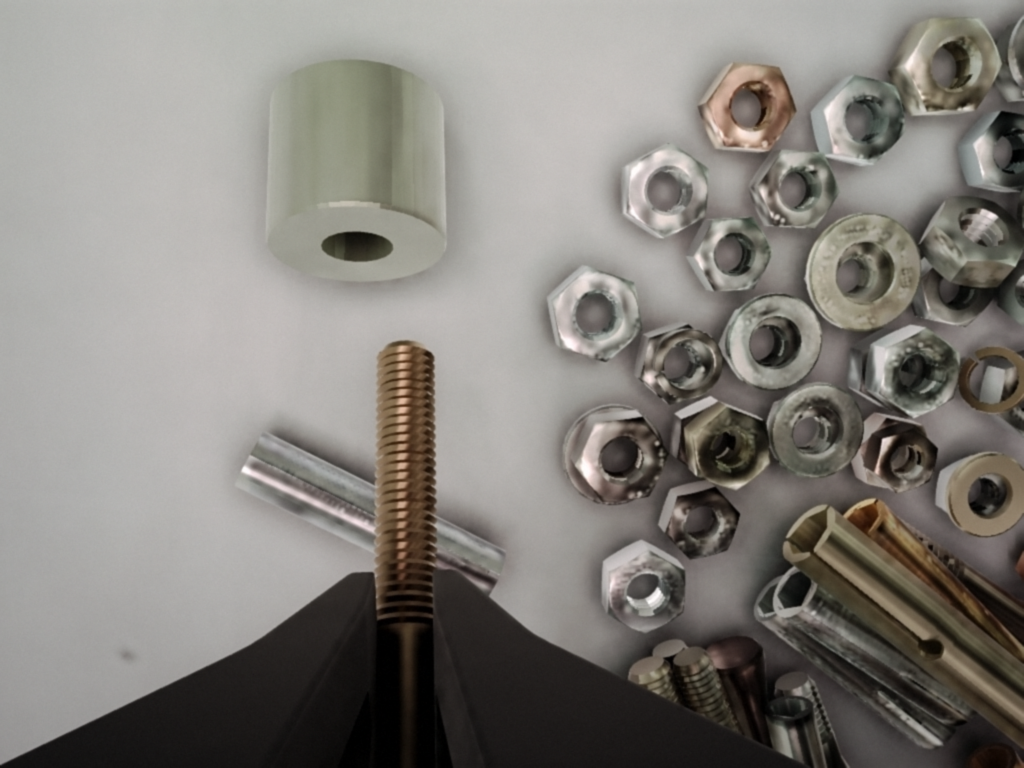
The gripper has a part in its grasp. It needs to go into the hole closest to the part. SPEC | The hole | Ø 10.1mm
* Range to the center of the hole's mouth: 13.9 cm
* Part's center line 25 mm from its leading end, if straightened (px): [407, 538]
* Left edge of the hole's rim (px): [320, 246]
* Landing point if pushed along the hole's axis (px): [404, 237]
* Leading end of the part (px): [405, 351]
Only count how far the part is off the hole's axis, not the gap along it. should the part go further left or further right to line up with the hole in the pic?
further left
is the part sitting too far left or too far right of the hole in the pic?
too far right
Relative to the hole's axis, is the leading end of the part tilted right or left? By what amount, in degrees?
0.7° right
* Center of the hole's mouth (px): [357, 247]
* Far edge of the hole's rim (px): [358, 261]
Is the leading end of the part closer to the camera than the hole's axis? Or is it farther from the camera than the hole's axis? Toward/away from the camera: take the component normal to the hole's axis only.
Closer
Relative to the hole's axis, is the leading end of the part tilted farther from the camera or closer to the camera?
Farther
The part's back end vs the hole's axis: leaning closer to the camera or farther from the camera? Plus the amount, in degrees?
8.7° closer
